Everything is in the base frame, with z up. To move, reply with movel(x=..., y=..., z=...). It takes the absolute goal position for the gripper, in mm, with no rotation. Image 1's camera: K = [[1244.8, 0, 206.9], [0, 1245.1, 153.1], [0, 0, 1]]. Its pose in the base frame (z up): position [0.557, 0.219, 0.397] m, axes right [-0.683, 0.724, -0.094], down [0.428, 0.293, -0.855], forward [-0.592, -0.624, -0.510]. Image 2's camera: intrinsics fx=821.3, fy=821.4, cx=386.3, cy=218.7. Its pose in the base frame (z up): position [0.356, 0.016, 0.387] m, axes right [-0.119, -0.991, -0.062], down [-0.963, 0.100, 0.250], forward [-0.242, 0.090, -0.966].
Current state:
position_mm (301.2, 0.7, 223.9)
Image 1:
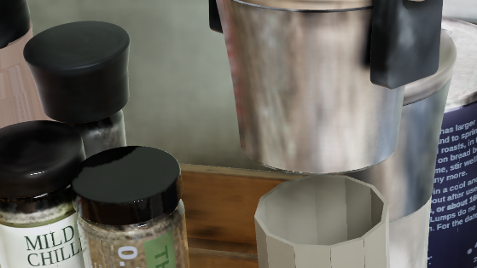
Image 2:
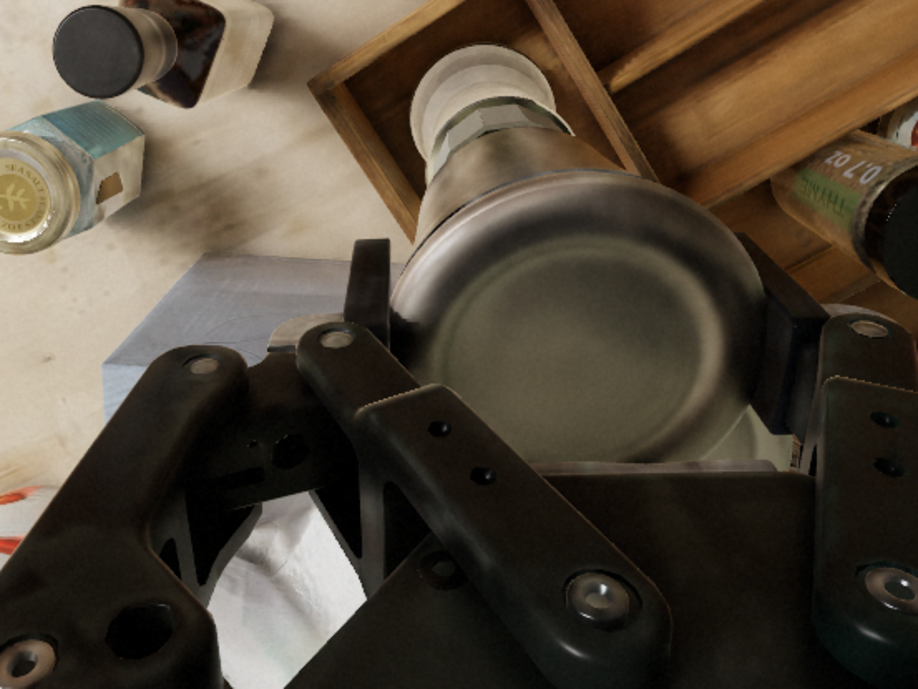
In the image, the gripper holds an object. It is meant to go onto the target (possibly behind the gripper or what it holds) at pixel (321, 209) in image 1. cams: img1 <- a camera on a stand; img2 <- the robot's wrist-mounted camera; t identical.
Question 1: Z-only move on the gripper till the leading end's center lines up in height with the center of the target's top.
movel(x=301.2, y=0.7, z=198.9)
